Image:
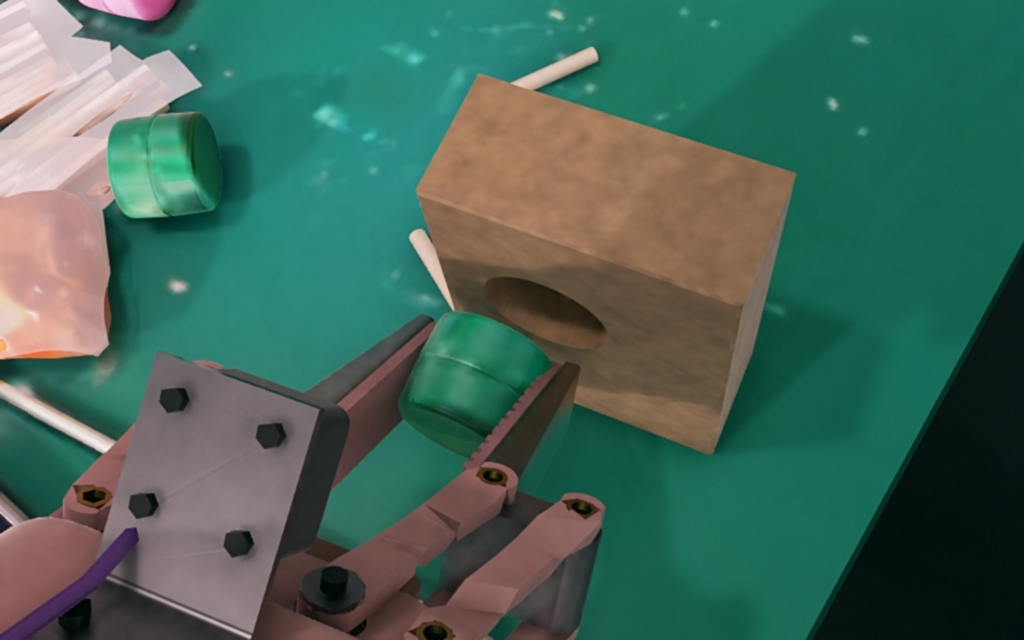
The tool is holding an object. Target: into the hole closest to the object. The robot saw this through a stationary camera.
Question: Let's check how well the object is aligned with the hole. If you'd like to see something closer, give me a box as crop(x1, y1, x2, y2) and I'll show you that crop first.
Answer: crop(360, 220, 710, 570)
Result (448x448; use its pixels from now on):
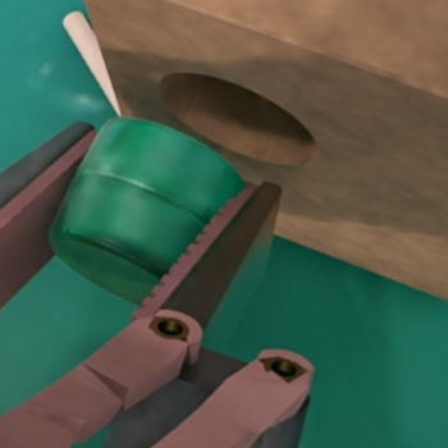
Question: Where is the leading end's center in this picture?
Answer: [176, 158]
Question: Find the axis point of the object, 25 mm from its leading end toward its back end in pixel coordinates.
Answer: [120, 269]
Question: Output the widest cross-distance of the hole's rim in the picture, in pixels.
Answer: 173 px
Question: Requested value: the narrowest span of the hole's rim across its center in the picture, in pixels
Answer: 62 px
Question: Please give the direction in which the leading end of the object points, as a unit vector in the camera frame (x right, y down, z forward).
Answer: [0.42, -0.84, 0.35]
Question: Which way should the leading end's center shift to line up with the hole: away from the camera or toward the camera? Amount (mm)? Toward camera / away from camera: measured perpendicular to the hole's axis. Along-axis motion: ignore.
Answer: Toward, 5.5 mm
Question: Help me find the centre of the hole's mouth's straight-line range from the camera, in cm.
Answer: 28.7 cm
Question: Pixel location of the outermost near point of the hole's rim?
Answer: [252, 90]
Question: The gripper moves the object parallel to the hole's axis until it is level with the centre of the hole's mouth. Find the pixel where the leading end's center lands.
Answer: [198, 113]
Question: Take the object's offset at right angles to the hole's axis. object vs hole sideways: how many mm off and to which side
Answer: 7.3 mm, left
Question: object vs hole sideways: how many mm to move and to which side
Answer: 7.3 mm, right
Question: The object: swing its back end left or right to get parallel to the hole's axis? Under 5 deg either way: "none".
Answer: none
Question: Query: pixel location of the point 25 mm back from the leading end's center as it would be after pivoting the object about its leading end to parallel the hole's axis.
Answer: [122, 271]
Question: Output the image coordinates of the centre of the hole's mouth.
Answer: [237, 120]
